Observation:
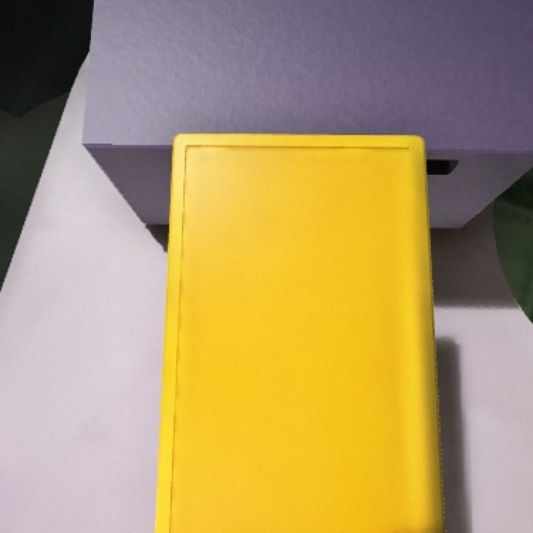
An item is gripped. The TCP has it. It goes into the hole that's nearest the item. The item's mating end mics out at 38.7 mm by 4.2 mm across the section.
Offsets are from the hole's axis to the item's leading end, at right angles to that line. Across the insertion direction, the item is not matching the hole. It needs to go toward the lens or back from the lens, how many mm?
Back from the lens, 22.4 mm.

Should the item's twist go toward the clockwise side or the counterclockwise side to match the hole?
clockwise

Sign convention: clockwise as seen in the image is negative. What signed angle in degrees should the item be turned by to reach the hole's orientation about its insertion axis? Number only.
-3

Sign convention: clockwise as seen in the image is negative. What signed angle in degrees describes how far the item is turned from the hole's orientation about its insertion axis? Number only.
3

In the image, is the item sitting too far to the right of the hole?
No

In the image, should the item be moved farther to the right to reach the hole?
Yes
